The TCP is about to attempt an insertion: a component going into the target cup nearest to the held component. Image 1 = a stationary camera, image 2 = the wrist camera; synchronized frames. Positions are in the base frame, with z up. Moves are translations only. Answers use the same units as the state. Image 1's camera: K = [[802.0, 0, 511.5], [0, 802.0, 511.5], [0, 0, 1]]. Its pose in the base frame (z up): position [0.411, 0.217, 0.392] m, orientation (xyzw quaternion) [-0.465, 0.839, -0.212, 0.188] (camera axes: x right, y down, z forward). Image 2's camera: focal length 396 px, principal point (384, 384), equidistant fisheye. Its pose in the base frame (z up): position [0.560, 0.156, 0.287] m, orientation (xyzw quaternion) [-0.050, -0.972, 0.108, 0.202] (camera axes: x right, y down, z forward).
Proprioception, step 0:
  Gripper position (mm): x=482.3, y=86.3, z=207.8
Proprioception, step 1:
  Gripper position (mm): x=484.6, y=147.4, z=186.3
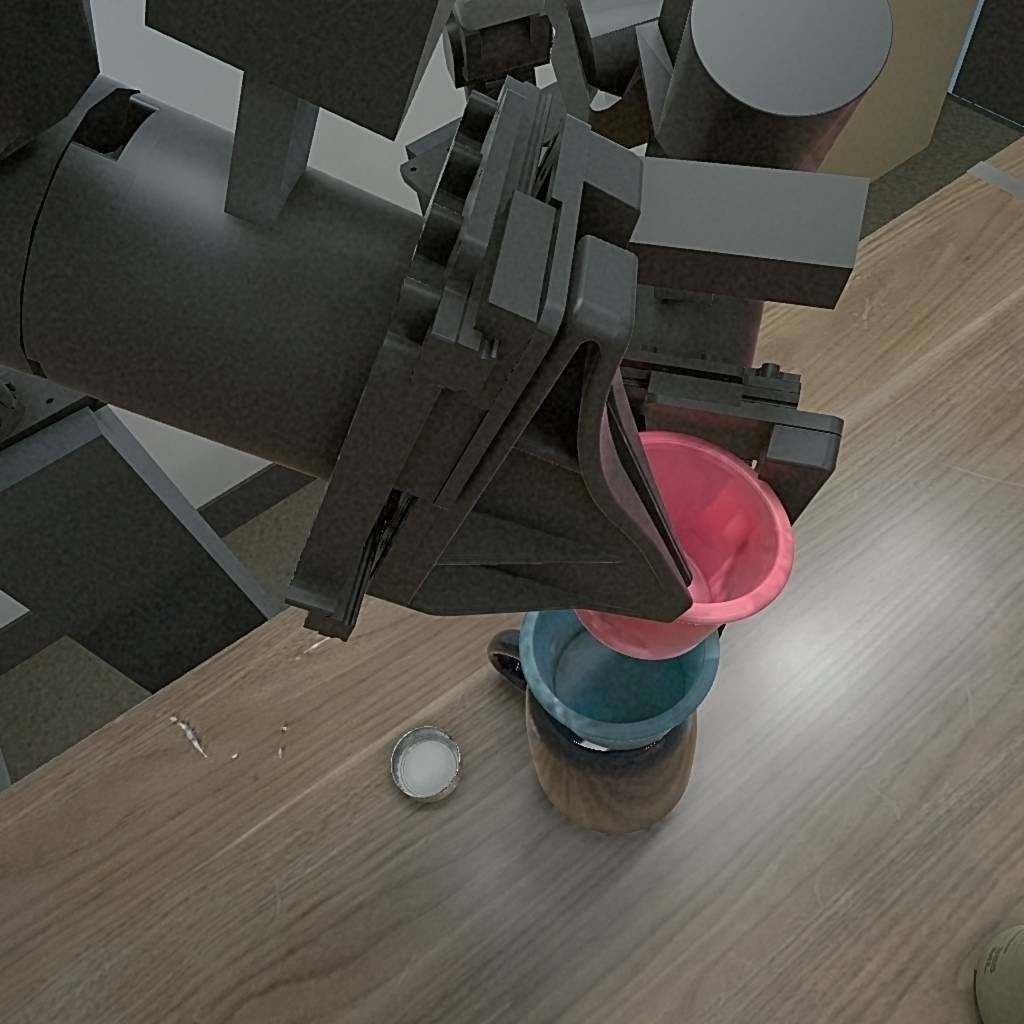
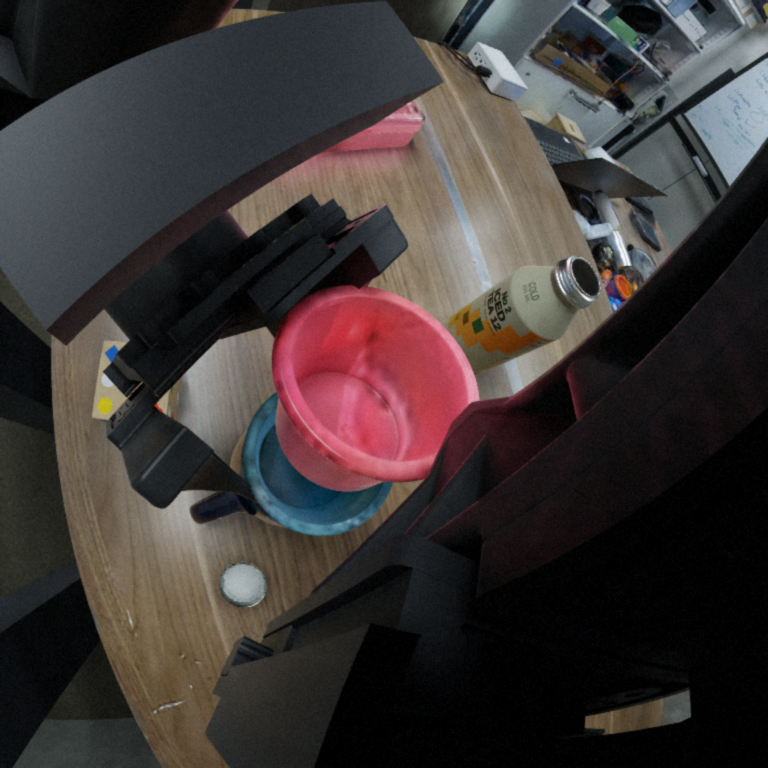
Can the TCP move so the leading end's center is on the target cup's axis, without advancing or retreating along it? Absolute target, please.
x=484.9, y=156.9, z=186.3

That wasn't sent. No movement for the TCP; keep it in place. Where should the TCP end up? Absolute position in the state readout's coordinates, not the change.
x=484.6, y=147.4, z=186.3

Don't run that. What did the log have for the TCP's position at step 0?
x=482.3, y=86.3, z=207.8
